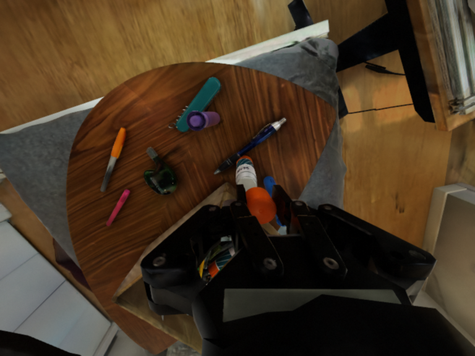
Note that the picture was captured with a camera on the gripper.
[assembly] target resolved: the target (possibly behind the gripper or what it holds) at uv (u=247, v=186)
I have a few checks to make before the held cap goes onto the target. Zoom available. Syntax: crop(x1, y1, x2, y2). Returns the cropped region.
crop(220, 140, 320, 240)
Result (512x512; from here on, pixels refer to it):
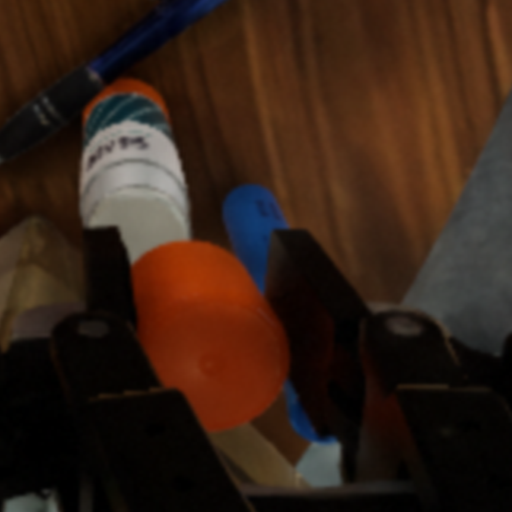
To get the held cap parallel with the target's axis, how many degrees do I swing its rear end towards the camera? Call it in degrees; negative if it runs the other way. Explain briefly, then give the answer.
If it were straight, the held cap would be seen about 28° from end-on
It's seen about 25° from end-on
Its rear end leans 28 - 25 = 3° towards the camera, so its leading end points away from the camera
Final answer: -3
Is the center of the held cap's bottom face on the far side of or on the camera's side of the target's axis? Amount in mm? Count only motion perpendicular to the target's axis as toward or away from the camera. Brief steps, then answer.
Leading end at (185, 305), target at (138, 239)
Gap along the axis ≈ 29.2 mm
Pushed straight on, it lands at (174, 244)
Its miss has a component of 8.7 px away from the camera
Scale that way ≈ 4.04 px/mm
Offset = 8.7 / 4.04 = 2.2 mm
Final answer: far side, 2.2 mm
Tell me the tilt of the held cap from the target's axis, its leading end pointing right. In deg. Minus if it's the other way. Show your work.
Leading end at (185, 305)
20 mm back along its center line: (203, 351)
If it were straight, that would be at (194, 359)
The difference has a component of 9.3 px right
At about 5.76 px/mm, that's 9.3 / 5.76 = 1.6 mm
Its rear end leans asin(1.6 / 20) = 5° that way, so its leading end points left
Final answer: -5
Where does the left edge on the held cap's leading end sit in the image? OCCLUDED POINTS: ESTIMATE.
(115, 315)
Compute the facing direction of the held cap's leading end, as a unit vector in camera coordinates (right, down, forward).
[-0.05, -0.28, 0.96]
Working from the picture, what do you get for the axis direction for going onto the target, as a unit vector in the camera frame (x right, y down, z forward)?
[0.02, -0.36, 0.93]
